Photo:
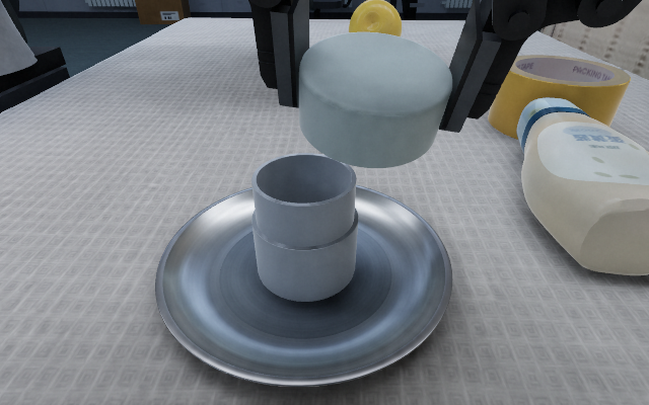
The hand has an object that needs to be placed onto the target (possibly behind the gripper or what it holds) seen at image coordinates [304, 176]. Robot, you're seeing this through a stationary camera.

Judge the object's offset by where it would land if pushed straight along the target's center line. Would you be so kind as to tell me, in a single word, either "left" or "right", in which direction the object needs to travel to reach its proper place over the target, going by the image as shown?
left

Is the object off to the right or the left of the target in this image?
The right

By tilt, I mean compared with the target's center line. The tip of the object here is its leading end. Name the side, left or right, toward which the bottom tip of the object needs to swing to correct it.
right

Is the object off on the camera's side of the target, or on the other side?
the camera's side

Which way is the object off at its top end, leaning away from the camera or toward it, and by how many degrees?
Toward the camera, 15°
